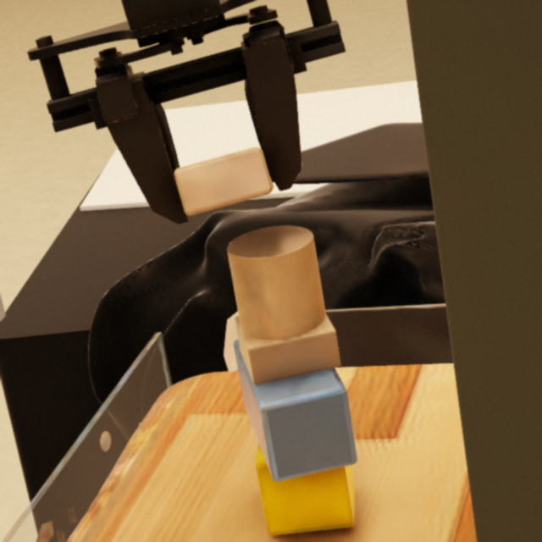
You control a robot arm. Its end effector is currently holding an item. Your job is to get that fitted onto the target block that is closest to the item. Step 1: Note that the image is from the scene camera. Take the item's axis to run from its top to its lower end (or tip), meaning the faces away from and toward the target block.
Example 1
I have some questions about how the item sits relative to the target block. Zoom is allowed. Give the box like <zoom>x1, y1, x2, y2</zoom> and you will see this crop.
<zoom>120, 60, 410, 350</zoom>
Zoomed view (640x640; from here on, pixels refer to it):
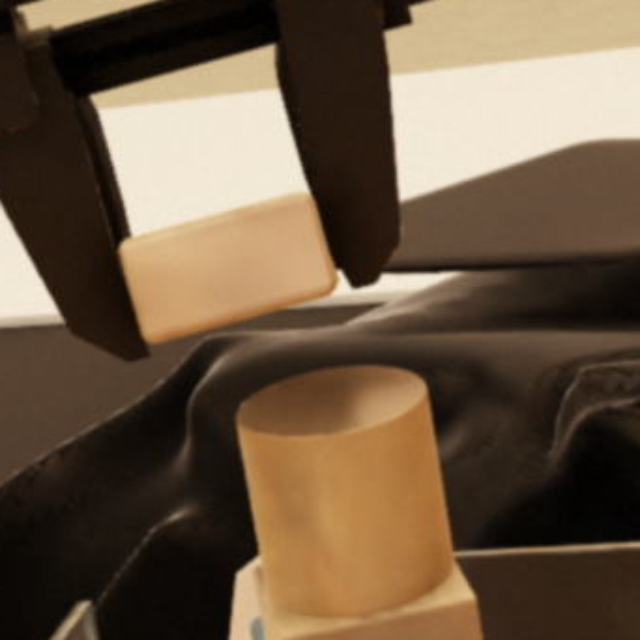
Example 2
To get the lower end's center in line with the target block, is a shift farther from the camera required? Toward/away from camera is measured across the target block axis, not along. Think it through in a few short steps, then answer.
Lower end at [248, 315], target block at [331, 399]
Gap along the axis ≈ 12.1 mm
Pushed straight on, it lands at [261, 389]
Its miss has a component of 21.6 px farther from the camera
Scale that way ≈ 2.22 px/mm
Offset = 21.6 / 2.22 = 9.7 mm
Answer: no
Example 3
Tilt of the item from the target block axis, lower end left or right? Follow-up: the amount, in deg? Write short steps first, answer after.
Lower end at [248, 315]
10 mm back along its center line: [230, 252]
If it were straight, that would be at [237, 253]
The difference has a component of 6.5 px left
At about 6.6 px/mm, that's 6.5 / 6.6 = 1.0 mm
Its top leans asin(1.0 / 10) = 6° that way, so its lower end points right
Answer: right, 6 degrees
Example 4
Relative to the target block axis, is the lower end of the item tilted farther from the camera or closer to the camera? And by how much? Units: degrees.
closer, 18 degrees
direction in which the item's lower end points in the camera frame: [0.27, 0.96, 0.06]
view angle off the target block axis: 70 degrees
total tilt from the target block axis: 19 degrees
